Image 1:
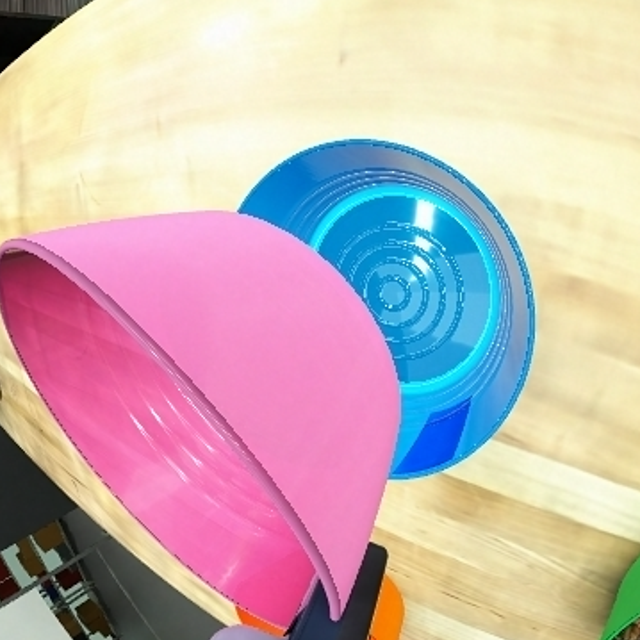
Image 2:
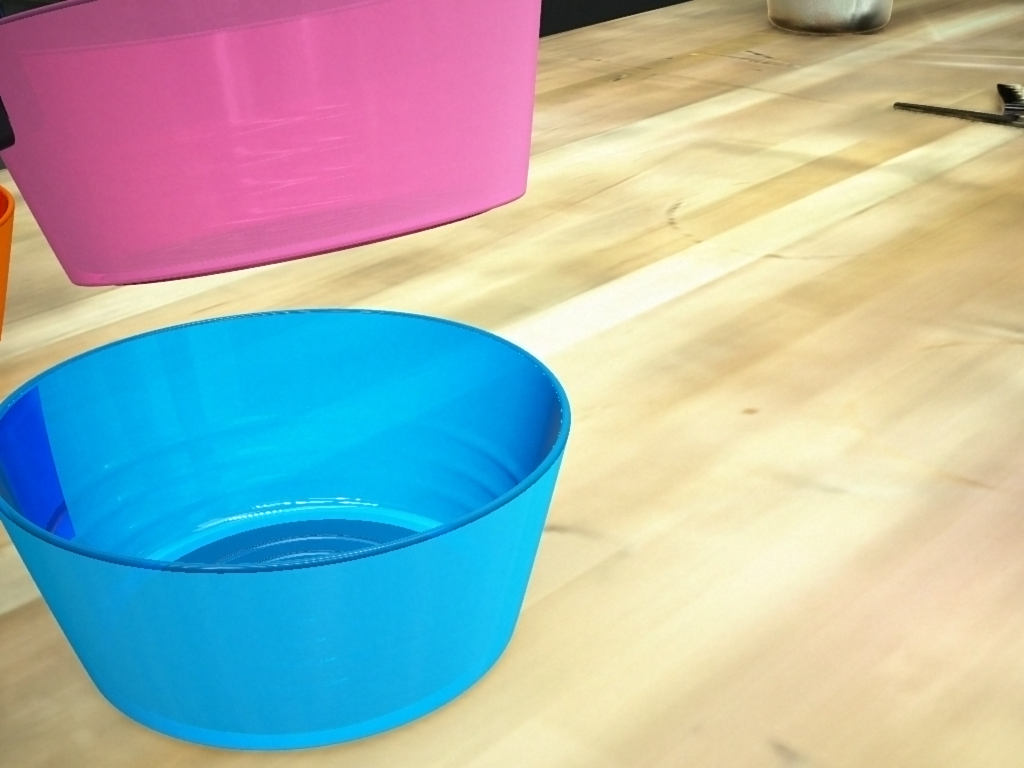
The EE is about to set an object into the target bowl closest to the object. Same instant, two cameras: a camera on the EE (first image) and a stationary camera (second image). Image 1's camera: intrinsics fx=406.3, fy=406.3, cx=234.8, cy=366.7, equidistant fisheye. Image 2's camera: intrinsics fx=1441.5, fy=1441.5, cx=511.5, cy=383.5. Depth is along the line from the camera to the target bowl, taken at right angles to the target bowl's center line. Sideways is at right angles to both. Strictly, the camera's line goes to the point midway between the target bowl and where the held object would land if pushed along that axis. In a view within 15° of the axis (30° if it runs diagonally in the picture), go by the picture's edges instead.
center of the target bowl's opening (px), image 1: [353, 322]
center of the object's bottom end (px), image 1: [255, 362]
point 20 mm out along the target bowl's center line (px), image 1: [325, 339]
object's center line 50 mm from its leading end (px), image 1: [126, 473]
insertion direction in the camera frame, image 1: [0.63, -0.34, 0.70]
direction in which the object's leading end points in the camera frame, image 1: [0.65, -0.55, 0.52]
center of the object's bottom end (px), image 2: [305, 241]
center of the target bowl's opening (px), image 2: [280, 416]
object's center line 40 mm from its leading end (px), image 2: [263, 47]
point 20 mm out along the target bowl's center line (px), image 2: [270, 326]
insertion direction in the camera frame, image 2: [0.03, 0.91, 0.41]
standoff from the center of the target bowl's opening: 31.5 mm
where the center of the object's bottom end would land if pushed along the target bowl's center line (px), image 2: [317, 379]
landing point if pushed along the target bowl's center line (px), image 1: [307, 333]
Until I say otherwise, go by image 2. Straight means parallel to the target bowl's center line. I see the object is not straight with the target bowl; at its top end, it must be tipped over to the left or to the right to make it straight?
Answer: It must be tipped to the right.
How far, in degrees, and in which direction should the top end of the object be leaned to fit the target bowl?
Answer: 7° to the right
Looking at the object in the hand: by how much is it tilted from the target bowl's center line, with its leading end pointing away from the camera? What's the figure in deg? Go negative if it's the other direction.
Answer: -14
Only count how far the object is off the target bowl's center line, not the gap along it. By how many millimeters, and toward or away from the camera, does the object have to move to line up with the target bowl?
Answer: 16.7 mm toward the camera.
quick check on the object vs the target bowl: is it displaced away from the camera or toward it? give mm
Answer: away from the camera, 16.7 mm
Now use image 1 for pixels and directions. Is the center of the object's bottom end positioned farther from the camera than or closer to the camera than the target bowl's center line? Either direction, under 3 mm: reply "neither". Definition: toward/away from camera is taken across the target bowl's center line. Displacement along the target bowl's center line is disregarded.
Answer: farther
